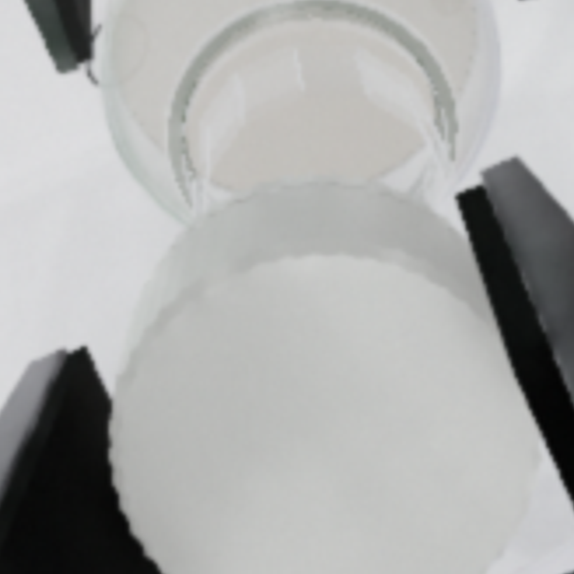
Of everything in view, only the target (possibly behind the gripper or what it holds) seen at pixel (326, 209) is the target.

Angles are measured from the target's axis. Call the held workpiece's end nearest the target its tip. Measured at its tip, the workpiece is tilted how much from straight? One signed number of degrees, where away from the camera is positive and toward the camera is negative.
+7°
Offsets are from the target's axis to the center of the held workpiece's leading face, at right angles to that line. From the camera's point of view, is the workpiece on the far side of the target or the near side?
The near side
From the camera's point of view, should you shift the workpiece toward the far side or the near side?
The far side
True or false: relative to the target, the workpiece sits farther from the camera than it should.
False
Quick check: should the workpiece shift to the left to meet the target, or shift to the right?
It should shift to the right.
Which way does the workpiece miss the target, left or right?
left
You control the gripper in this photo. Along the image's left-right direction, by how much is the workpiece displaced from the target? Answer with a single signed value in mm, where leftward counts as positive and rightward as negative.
+3.3 mm
